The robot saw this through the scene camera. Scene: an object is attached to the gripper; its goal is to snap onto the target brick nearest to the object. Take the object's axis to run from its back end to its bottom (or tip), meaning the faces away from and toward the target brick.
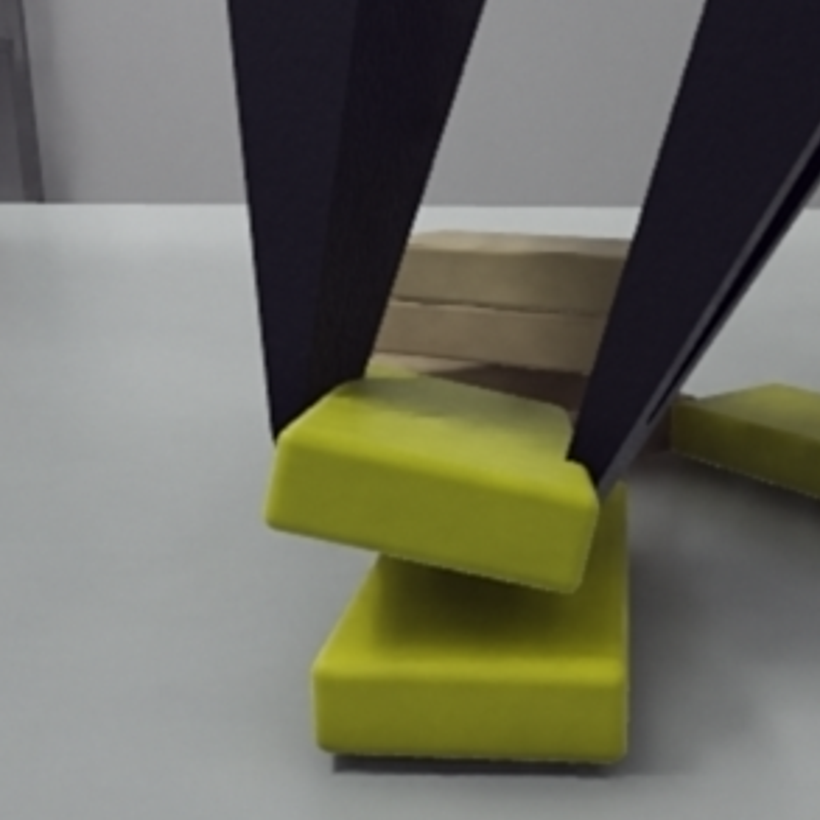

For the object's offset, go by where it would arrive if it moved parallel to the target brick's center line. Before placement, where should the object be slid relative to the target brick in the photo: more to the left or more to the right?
It should be slid more to the right.
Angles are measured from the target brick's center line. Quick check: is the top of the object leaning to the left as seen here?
No.
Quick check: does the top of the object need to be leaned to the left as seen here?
Yes.
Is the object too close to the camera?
No.
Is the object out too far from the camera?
Yes
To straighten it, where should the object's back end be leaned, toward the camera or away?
It should be leaned toward the camera.
